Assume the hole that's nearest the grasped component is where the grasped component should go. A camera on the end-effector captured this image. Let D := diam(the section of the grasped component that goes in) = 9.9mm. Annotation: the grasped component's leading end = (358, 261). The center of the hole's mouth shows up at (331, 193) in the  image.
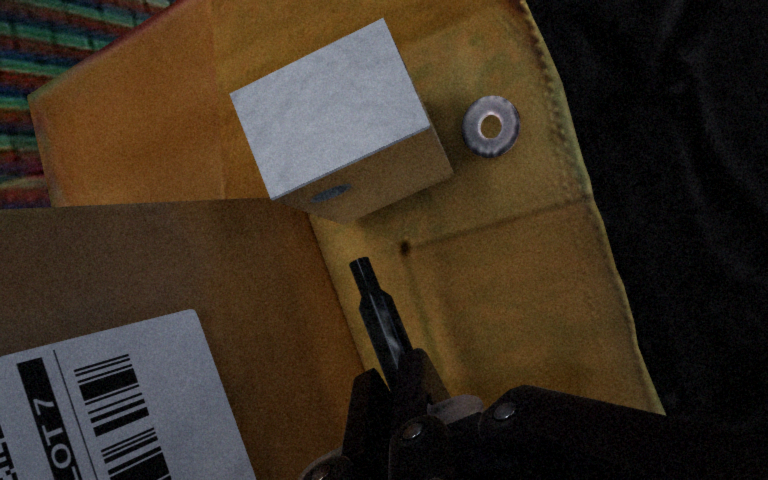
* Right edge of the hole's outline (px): (347, 186)
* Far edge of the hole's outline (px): (332, 197)
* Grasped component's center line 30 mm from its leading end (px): (397, 359)
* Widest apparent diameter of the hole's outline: 35 px
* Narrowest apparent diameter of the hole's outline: 8 px
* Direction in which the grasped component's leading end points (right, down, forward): [-0.36, -0.88, 0.30]

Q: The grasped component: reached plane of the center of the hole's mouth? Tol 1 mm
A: No
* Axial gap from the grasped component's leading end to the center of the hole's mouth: 23.3 mm
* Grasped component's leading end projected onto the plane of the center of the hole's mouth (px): (328, 187)
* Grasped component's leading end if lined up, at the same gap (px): (360, 264)

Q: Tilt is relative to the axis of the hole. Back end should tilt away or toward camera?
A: away

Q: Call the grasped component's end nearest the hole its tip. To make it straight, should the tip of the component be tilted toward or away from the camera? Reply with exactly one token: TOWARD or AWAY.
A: TOWARD

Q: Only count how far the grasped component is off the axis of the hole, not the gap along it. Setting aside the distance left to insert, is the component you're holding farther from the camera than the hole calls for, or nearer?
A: Nearer

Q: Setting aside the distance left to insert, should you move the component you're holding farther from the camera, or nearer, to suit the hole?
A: Farther

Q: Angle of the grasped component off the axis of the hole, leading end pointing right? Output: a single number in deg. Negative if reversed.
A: 1
